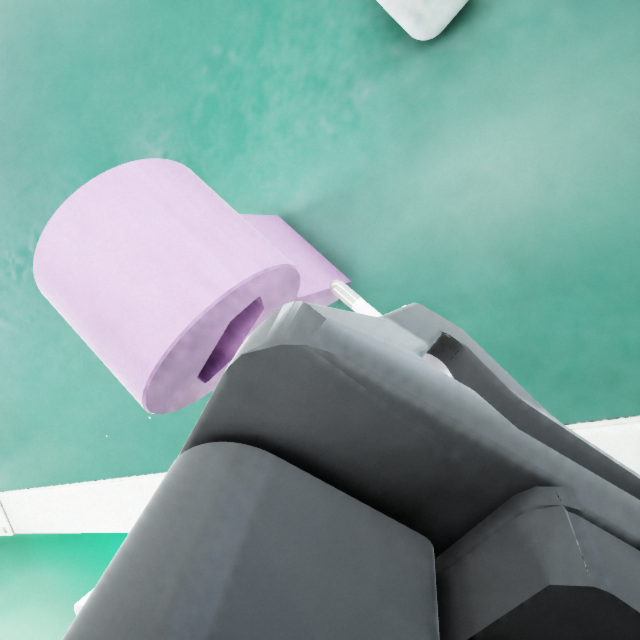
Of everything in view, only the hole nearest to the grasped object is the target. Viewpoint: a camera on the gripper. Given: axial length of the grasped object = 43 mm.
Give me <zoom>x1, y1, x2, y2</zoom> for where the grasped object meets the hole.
<zoom>140, 90, 470, 420</zoom>
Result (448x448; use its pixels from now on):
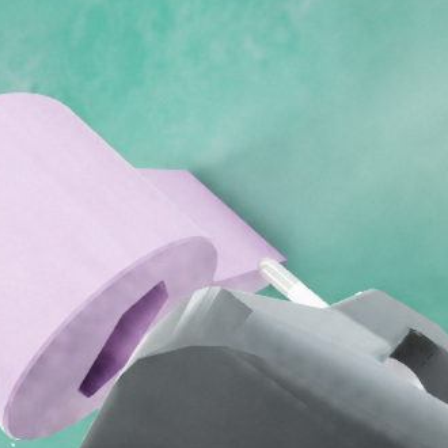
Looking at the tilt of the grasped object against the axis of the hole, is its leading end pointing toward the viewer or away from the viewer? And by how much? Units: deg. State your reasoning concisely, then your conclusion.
Leading end at (236, 295)
10 mm back along its center line: (272, 328)
If it were straight, that would be at (272, 329)
The difference has a component of 1.1 px toward the viewer
At about 0.93 px/mm, that's 1.1 / 0.93 = 1.2 mm
Its back end leans asin(1.2 / 10) = 7° that way, so its leading end points away from the viewer
Answer: Away, 7°
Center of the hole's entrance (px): (123, 343)
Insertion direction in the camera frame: [-0.71, -0.67, 0.21]
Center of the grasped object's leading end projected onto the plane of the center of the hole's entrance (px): (199, 260)
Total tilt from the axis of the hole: 7°
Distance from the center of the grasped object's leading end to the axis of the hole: 23.0 mm
